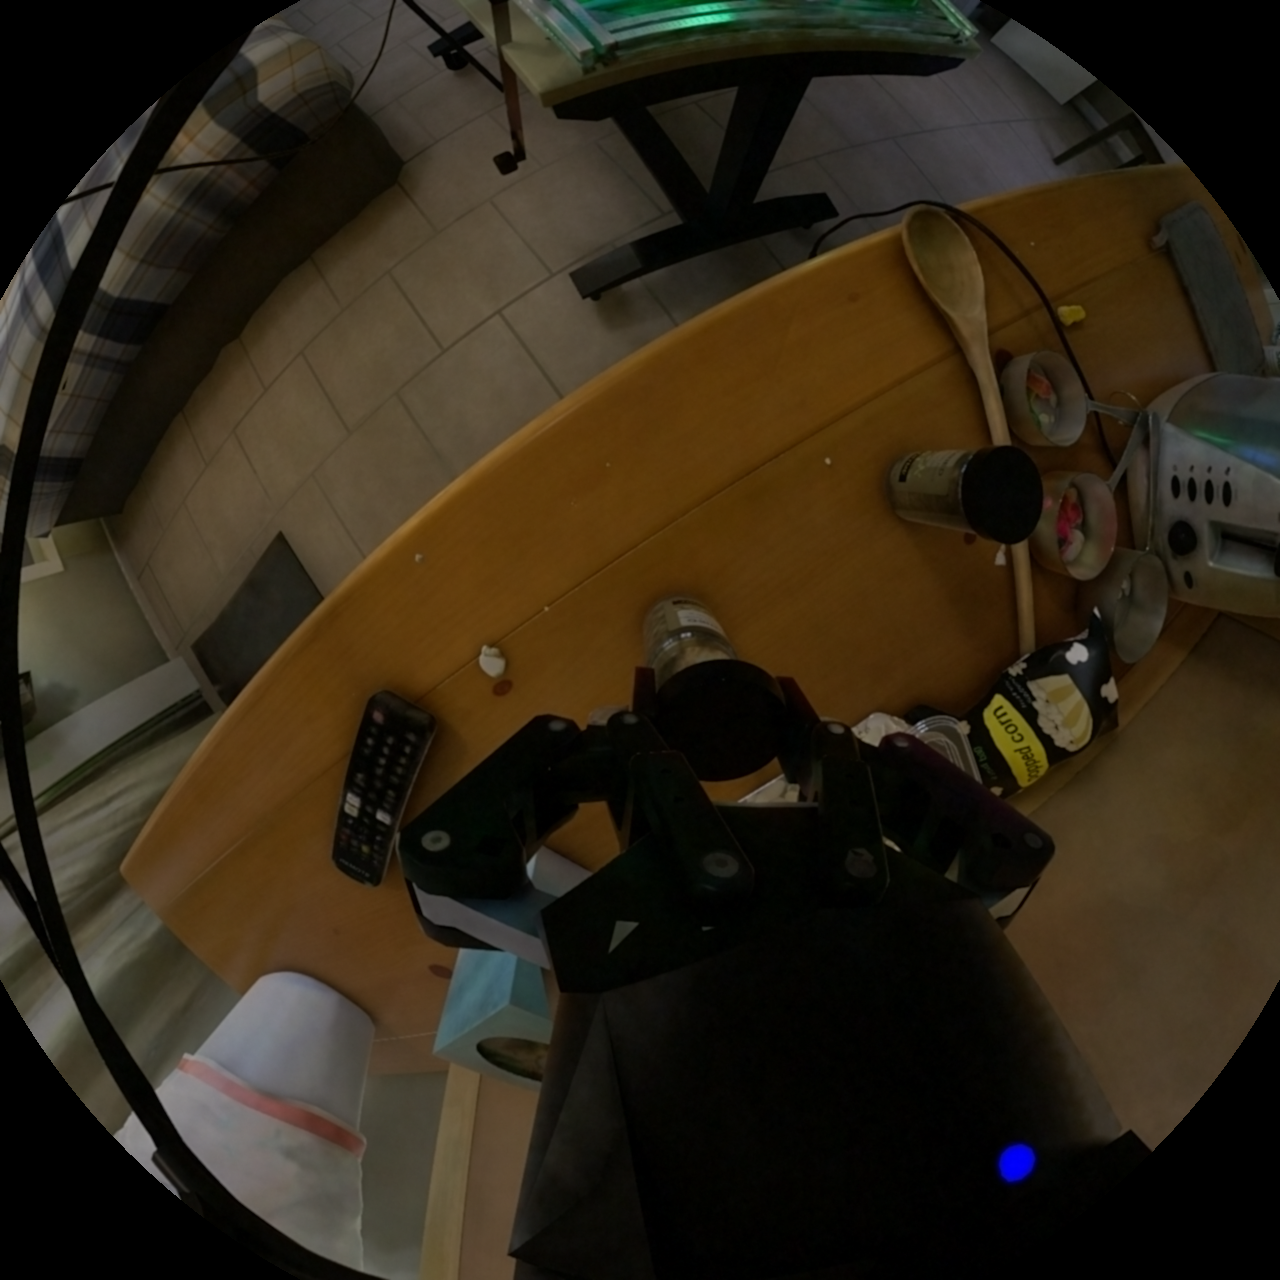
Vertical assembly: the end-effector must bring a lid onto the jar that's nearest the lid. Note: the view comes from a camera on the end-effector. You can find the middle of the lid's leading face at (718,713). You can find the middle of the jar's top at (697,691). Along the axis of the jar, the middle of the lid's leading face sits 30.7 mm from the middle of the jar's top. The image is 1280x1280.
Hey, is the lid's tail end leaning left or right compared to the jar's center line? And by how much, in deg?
left, 7°
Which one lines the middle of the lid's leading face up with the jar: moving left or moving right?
left
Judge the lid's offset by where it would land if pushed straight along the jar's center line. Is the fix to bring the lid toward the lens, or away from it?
Away from the lens, 4.2 mm.
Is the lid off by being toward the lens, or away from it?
Toward the lens, 4.2 mm.
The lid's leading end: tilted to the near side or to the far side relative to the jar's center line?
near side
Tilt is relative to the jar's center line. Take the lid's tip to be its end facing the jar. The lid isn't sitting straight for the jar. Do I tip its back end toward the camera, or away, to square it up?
Toward
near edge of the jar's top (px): (683,648)
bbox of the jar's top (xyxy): [650, 646, 742, 732]
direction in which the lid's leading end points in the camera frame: [0.03, -0.54, 0.84]
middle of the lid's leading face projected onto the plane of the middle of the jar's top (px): (705,677)
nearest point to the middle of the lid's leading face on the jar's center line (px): (708,728)
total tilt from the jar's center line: 15°
